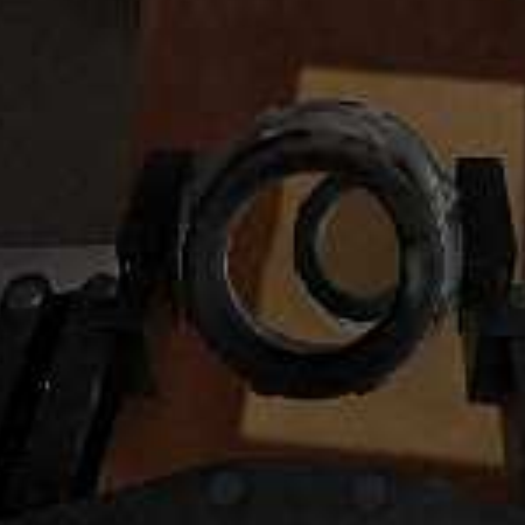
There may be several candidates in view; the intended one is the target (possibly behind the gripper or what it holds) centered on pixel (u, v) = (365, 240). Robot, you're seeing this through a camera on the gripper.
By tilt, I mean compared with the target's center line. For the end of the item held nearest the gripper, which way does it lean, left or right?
right

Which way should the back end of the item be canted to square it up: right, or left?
It should be canted left.

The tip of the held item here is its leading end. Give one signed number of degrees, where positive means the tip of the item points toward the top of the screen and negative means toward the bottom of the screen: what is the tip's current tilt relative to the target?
8

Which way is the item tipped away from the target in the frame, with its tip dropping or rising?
rising

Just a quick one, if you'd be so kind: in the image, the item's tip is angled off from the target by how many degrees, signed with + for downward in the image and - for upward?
-8°
